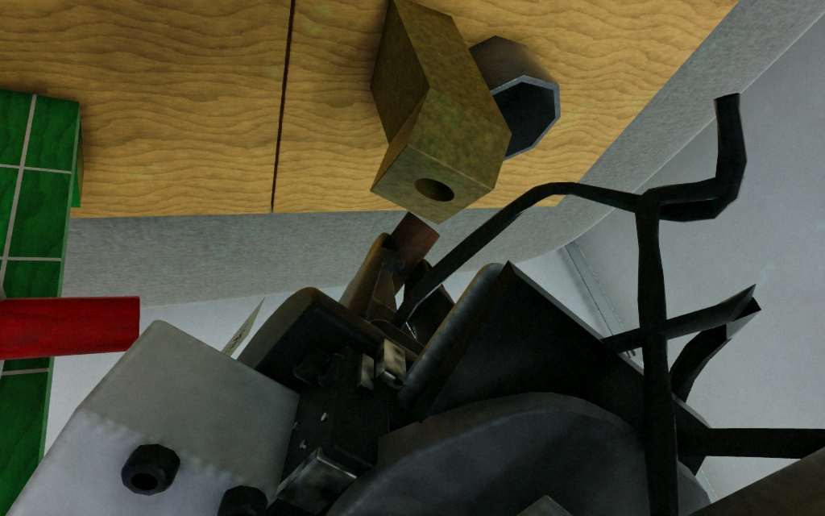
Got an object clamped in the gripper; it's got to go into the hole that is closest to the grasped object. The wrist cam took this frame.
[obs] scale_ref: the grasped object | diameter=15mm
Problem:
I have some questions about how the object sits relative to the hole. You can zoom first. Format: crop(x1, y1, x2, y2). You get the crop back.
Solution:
crop(350, 120, 510, 280)
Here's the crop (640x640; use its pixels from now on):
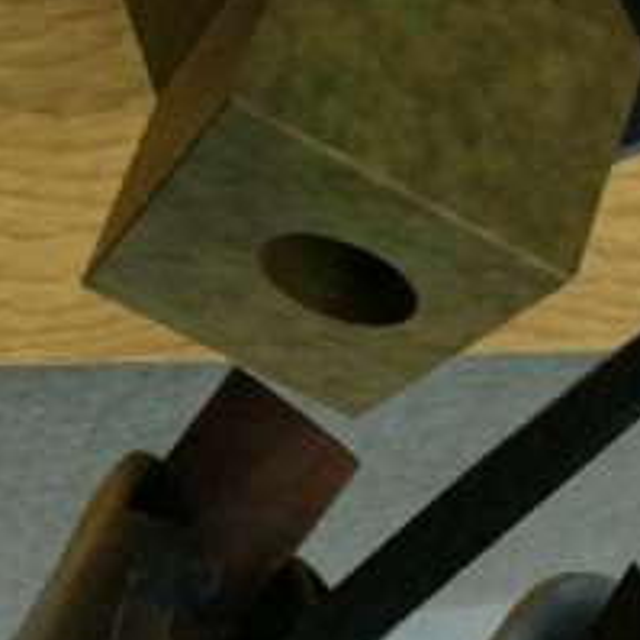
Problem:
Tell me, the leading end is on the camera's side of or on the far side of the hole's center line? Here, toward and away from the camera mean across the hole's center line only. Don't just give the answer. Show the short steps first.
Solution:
Leading end at x=299, y=414, hole at x=337, y=281
Gap along the axis ≈ 16.6 mm
Pushed straight in, it lands at x=355, y=261
Its miss has a component of 25.4 px towards the camera
Scale that way ≈ 4.76 px/mm
Offset = 25.4 / 4.76 = 5.3 mm
Answer: camera's side
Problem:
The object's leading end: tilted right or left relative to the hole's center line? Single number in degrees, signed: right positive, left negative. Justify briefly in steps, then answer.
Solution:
Leading end at x=299, y=414
10 mm back along its center line: x=233, y=501
If it were straight, that would be at x=263, y=511
The difference has a component of 31.7 px left
At about 10.97 px/mm, that's 31.7 / 10.97 = 2.9 mm
Its rear end leans asin(2.9 / 10) = 17° that way, so its leading end points right
Answer: 17
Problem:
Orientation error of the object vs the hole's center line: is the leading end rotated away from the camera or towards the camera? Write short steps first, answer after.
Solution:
If it were straight, the object would be seen about 68° from end-on
It's seen about 88° from end-on
Its rear end leans 88 - 68 = 20° away from the camera, so its leading end points towards the camera
Answer: towards
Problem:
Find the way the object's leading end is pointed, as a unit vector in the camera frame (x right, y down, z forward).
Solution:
[0.60, -0.80, -0.04]
